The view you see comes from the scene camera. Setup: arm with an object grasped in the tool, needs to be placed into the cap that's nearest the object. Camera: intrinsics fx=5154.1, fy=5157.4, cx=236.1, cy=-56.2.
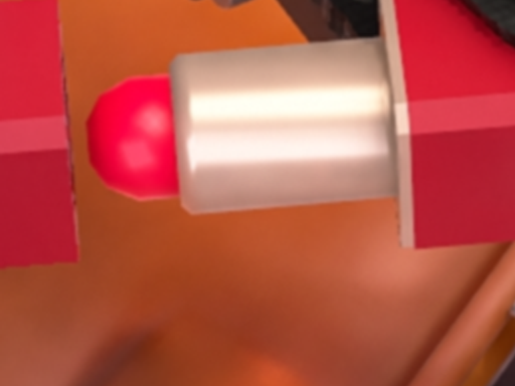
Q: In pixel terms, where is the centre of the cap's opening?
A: (68,128)
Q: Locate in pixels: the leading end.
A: (87,142)
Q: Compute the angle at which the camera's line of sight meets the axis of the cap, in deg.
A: 89°
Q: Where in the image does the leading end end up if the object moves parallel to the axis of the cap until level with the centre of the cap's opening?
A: (68,144)
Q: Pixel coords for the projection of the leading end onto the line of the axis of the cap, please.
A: (87,126)
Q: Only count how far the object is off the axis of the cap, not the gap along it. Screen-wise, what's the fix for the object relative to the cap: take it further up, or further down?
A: Take it further up on the screen.
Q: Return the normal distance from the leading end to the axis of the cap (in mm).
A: 4.7 mm
